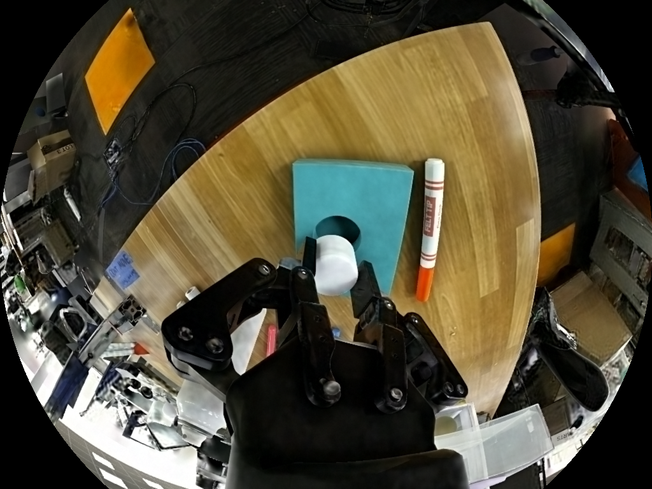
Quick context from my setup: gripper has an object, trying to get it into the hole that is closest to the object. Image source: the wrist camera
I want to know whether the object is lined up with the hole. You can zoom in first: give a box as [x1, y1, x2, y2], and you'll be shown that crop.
[280, 190, 390, 300]
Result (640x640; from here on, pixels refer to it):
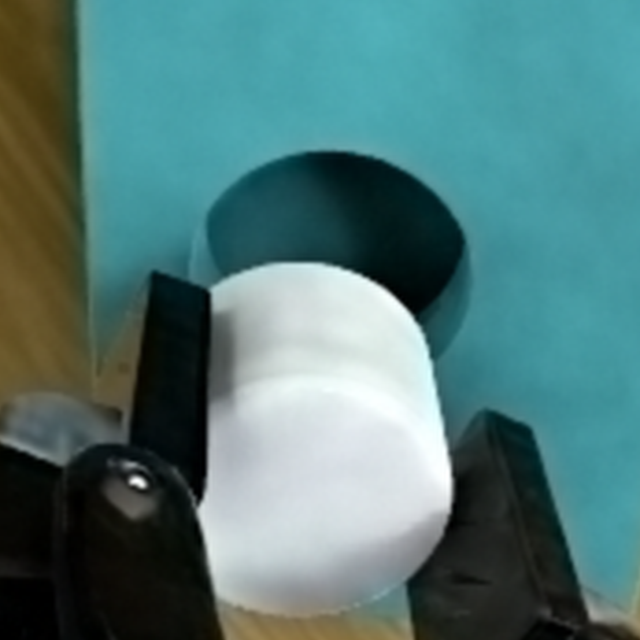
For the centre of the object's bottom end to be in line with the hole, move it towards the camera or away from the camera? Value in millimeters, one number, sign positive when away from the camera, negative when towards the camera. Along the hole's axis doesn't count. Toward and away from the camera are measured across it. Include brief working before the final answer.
Leading end at (294, 382), hole at (330, 281)
Gap along the axis ≈ 10.6 mm
Pushed straight in, it lands at (300, 339)
Its miss has a component of 60.1 px away from the camera
Scale that way ≈ 6.64 px/mm
Offset = 60.1 / 6.64 = 9.1 mm
Final answer: -9.1
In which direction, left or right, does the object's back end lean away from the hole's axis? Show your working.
Leading end at (294, 382)
20 mm back along its center line: (300, 479)
If it were straight, that would be at (282, 478)
The difference has a component of 17.4 px right
At about 8.87 px/mm, that's 17.4 / 8.87 = 2.0 mm
Its back end leans asin(2.0 / 20) = 6° that way, so its leading end points left
Final answer: Right
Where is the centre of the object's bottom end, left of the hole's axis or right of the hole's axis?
Left
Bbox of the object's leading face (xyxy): [158, 261, 430, 490]
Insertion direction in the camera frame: [0.09, -0.50, 0.86]
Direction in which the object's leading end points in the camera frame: [-0.01, -0.51, 0.86]
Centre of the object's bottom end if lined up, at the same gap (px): (326, 323)
